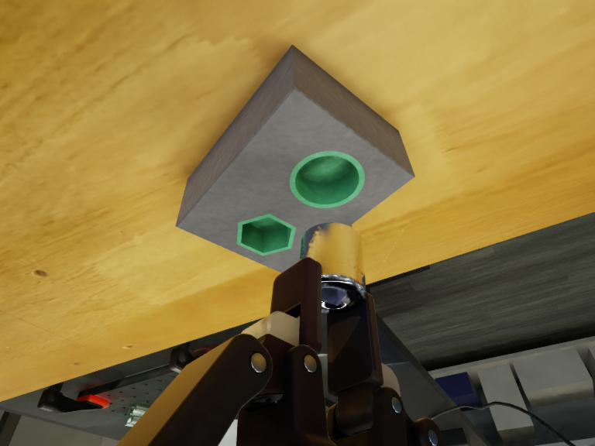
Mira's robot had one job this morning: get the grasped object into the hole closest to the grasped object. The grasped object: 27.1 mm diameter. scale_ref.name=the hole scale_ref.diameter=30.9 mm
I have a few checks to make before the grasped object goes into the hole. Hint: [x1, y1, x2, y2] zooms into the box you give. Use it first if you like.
[230, 110, 430, 310]
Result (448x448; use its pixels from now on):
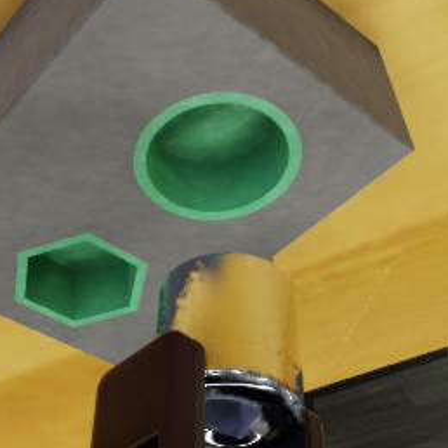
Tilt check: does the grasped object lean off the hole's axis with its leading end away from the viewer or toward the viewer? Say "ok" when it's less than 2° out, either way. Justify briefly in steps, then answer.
If it were straight, the grasped object would be seen about 51° from end-on
It's seen about 50° from end-on
Its back end leans 51 - 50 = 1° toward the viewer, so its leading end points away from the viewer
So: ok
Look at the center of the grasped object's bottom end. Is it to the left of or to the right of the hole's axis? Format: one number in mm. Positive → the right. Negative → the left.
-1.0
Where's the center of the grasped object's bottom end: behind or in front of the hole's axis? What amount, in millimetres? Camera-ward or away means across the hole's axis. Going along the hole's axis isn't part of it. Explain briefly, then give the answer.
Leading end at (228, 298), hole at (217, 160)
Gap along the axis ≈ 32.4 mm
Pushed straight in, it lands at (215, 185)
Its miss has a component of 24.4 px away from the viewer
Scale that way ≈ 3.39 px/mm
Offset = 24.4 / 3.39 = 7.2 mm
So: behind, 7.2 mm
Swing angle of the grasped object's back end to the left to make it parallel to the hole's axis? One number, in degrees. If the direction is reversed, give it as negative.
-6
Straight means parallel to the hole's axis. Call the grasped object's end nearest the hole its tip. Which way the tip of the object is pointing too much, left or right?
It points too much to the right.
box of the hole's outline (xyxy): [146, 103, 289, 211]
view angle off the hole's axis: 42°
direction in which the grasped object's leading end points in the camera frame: [0.08, -0.73, 0.68]
